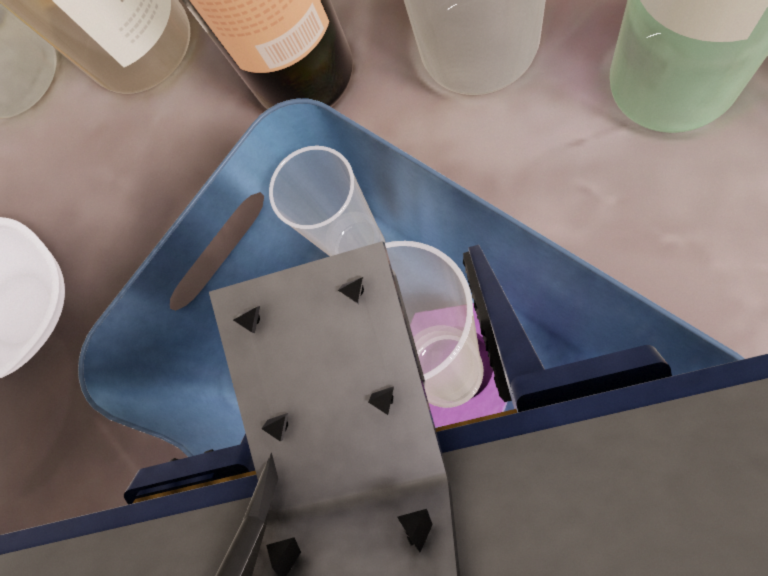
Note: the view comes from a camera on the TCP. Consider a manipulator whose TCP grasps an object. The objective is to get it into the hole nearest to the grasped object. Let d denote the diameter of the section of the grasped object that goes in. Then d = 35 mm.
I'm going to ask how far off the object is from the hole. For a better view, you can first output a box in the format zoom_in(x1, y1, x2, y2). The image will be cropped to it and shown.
zoom_in(380, 300, 560, 480)
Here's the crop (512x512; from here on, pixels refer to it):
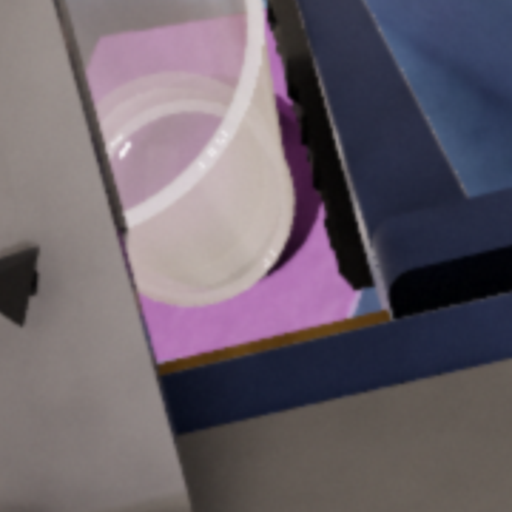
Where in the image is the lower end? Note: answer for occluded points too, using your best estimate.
(190, 202)
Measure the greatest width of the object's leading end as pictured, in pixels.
207 px
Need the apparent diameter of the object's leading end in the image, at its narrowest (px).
203 px
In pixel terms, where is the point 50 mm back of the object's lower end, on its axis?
(136, 137)
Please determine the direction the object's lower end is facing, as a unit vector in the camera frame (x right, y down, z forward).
[0.25, 0.31, 0.92]
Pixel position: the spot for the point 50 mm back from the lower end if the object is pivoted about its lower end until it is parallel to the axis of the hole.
(152, 164)
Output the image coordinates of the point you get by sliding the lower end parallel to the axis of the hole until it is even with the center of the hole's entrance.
(192, 204)
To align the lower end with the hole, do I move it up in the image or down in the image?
Up
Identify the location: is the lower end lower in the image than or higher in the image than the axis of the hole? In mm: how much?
Lower, 4.0 mm
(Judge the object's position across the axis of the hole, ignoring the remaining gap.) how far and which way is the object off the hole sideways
3.7 mm left
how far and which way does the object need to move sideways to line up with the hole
3.7 mm right
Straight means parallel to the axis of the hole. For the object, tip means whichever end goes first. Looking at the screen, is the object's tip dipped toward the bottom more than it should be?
Yes
